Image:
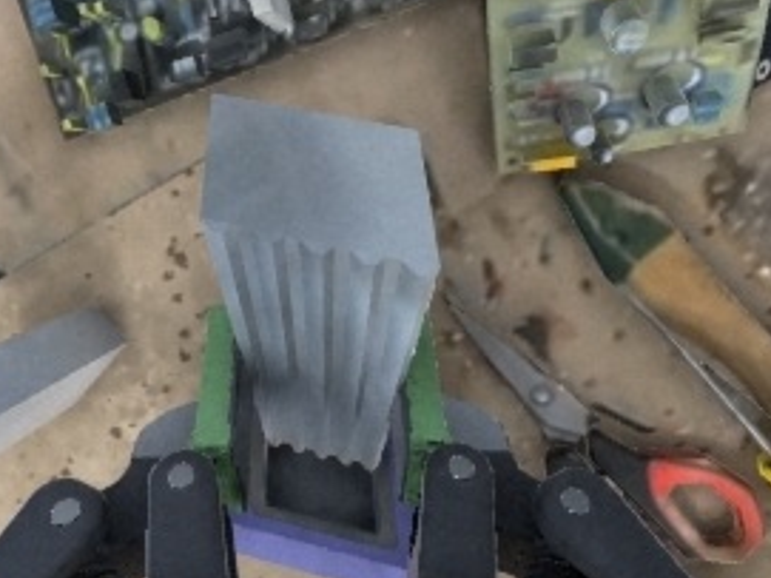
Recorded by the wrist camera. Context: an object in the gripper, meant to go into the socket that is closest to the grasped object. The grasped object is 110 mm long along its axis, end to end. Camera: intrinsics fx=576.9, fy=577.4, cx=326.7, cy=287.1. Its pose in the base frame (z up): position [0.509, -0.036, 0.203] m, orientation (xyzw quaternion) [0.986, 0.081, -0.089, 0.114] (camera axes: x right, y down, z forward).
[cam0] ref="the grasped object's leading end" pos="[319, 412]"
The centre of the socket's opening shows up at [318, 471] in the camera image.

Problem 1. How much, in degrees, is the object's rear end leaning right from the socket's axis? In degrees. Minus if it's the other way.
-1
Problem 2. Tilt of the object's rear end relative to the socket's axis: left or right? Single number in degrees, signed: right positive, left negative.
-1
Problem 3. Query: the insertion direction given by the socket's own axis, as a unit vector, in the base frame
[0.00, -0.85, -0.52]
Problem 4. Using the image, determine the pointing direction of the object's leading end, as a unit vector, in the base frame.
[-0.05, -0.70, -0.71]
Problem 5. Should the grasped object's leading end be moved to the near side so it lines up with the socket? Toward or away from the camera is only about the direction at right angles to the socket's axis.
yes
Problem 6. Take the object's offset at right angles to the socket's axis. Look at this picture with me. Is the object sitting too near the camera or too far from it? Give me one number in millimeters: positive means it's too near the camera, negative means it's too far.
-15.9 mm
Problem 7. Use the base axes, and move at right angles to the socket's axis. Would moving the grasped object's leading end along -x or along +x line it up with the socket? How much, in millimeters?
+x, 3.9 mm
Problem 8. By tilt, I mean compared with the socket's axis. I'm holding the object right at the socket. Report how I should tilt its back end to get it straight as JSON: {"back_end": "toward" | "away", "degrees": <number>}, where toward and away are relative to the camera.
{"back_end": "away", "degrees": 14}
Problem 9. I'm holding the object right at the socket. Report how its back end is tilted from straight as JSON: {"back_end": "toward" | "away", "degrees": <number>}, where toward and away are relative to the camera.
{"back_end": "toward", "degrees": 14}
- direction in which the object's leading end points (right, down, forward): [0.00, 0.51, 0.86]
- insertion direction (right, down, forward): [-0.02, 0.71, 0.71]
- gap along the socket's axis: 8.1 mm
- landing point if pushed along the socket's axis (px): [319, 426]
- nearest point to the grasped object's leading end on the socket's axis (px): [319, 458]
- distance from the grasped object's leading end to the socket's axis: 15.9 mm
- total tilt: 14 degrees
